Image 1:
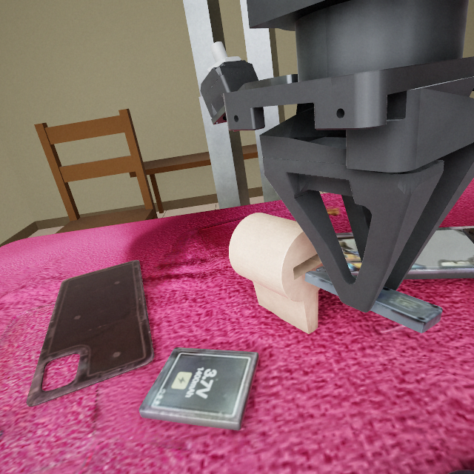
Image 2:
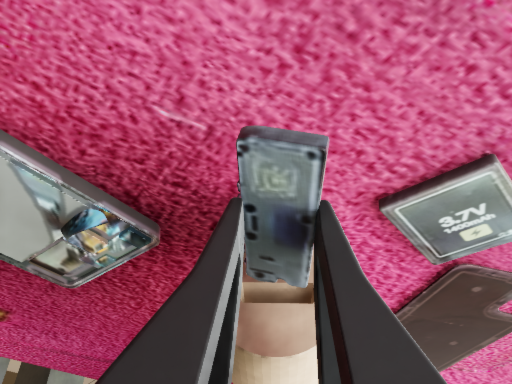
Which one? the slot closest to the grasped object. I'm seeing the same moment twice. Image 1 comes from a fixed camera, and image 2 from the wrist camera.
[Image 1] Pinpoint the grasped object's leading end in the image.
x=314, y=271
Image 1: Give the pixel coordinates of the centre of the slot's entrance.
x=308, y=264
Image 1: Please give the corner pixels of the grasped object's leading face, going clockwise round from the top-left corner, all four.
x=303, y=271, x=324, y=264, x=324, y=272, x=303, y=279
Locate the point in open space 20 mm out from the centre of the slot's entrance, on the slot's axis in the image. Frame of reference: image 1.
x=337, y=275
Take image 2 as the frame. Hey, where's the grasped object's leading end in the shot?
x=277, y=278
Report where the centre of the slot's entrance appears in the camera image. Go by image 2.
x=276, y=292
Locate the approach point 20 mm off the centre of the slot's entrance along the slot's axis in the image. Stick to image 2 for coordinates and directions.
x=276, y=261
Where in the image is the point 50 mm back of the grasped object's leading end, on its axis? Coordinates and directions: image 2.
x=279, y=180
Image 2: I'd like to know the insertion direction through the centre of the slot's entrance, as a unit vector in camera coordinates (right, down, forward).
[0.03, 0.64, 0.77]
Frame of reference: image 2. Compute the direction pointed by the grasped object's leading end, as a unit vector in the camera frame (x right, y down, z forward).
[0.02, 0.65, 0.76]
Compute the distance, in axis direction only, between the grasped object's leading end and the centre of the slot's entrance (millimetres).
4.1 mm
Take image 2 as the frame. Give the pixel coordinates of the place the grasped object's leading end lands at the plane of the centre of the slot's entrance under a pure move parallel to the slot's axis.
x=277, y=284
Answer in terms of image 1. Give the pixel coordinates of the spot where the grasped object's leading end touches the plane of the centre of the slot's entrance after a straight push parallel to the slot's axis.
x=308, y=269
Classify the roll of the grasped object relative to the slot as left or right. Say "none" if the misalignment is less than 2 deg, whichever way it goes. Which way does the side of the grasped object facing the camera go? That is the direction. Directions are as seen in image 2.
Left
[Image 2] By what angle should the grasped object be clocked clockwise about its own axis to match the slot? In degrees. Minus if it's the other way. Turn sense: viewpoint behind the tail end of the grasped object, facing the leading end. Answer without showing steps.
-13
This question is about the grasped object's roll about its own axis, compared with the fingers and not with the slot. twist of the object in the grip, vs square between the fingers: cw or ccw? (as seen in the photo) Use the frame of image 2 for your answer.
cw
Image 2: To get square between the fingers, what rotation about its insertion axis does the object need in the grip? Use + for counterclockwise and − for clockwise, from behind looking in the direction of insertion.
11°
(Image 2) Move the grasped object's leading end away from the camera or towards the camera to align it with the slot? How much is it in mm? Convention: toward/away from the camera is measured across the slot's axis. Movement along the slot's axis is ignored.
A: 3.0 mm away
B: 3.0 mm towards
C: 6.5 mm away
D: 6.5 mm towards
B
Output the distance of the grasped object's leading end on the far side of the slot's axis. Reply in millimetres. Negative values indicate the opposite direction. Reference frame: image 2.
3.0
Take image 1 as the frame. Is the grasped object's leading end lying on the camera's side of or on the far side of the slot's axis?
Far side
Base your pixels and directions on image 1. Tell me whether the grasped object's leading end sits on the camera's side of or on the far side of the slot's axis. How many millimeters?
Far side, 1.5 mm
